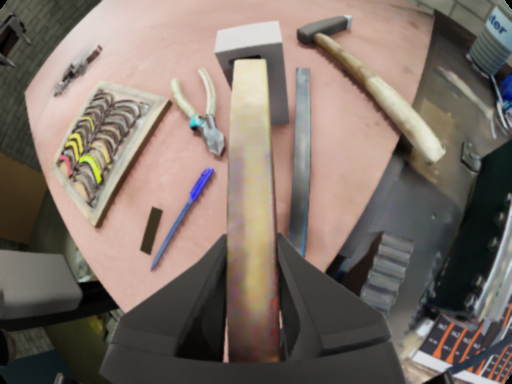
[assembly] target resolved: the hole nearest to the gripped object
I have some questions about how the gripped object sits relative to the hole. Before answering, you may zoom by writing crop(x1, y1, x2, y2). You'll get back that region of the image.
crop(140, 40, 380, 280)
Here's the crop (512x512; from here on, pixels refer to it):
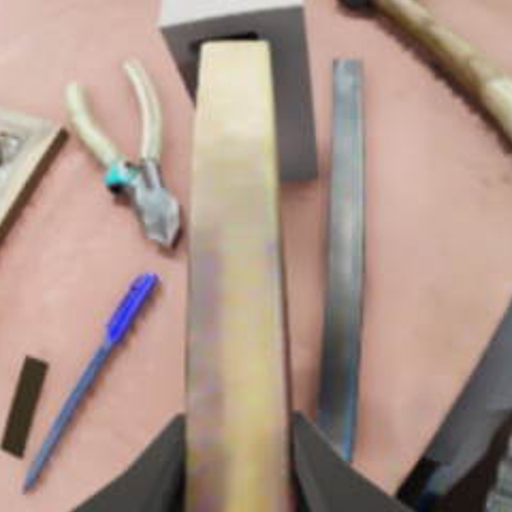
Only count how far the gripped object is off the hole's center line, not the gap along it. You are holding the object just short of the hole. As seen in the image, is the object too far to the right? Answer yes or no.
Yes
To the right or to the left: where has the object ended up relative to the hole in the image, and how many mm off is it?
To the right, 1.8 mm
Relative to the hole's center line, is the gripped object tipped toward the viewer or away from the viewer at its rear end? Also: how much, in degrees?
Toward, 6 degrees
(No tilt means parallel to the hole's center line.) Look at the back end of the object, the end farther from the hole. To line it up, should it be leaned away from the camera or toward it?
Away
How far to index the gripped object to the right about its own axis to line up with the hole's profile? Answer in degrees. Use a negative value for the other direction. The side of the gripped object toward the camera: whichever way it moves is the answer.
-10
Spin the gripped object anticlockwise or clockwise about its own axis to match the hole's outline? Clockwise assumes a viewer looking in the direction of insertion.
Anticlockwise
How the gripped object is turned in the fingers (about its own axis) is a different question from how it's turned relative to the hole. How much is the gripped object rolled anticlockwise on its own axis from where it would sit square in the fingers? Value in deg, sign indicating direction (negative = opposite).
0
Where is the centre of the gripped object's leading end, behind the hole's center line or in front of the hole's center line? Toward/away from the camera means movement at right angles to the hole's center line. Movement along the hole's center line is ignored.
In front
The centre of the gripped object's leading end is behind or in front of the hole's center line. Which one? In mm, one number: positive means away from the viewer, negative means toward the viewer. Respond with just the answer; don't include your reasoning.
-4.0
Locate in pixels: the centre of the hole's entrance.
(232, 72)
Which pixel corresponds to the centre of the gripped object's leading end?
(236, 78)
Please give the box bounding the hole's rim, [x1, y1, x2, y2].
[186, 31, 271, 107]
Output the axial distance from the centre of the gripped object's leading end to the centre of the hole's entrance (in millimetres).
7.7 mm
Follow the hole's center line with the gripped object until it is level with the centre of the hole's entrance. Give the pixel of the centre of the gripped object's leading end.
(236, 65)
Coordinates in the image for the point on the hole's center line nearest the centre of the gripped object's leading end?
(232, 85)
